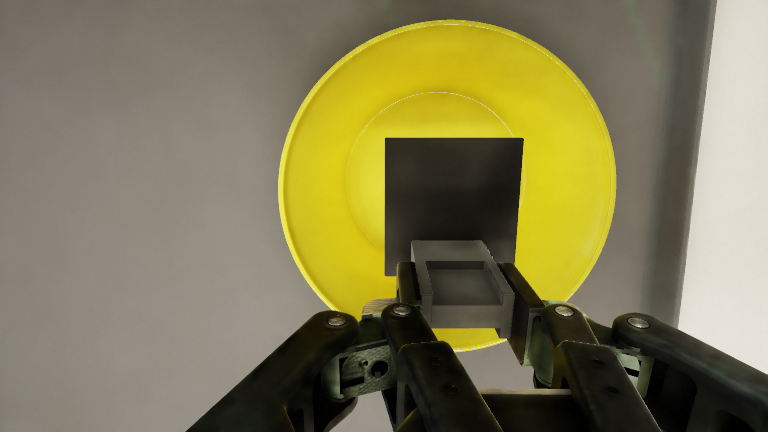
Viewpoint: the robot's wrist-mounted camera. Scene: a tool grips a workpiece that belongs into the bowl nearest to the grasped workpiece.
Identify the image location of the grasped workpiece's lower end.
(450, 206)

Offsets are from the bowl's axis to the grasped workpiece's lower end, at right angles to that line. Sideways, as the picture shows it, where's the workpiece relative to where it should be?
Too far left

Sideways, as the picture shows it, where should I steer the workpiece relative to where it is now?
Further right

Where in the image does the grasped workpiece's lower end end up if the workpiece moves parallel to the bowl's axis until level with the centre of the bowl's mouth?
(442, 192)

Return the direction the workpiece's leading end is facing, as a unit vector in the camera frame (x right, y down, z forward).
[-0.01, -0.31, 0.95]

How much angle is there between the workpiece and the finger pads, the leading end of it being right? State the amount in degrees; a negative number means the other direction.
0.3

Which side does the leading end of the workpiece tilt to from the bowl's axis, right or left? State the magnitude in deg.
left, 2.7°

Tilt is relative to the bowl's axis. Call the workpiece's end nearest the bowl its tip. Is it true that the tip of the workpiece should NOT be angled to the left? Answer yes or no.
yes

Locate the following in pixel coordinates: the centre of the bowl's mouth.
(444, 201)

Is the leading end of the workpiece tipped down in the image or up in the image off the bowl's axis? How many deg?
up, 5.4°

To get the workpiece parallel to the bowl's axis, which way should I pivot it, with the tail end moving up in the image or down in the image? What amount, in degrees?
up, 5.4°

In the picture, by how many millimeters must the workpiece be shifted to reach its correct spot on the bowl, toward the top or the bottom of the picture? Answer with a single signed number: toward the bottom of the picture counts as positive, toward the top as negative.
+4.5 mm
